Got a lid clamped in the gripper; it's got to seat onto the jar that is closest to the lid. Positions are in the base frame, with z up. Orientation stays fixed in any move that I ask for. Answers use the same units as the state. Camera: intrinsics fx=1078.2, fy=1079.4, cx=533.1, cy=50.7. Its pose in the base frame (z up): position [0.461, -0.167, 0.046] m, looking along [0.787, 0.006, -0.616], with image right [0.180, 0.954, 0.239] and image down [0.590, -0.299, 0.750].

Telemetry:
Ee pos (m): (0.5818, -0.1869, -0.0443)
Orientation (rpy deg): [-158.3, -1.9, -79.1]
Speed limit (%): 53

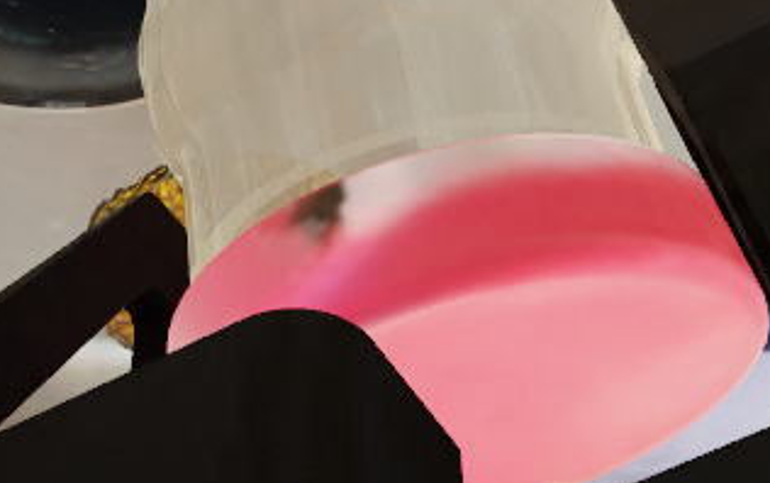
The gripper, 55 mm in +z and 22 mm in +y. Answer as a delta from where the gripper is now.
(0.0000, 0.0220, 0.0550)
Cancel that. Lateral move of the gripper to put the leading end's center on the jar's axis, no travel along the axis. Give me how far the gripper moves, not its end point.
(0.0000, -0.0003, 0.0000)
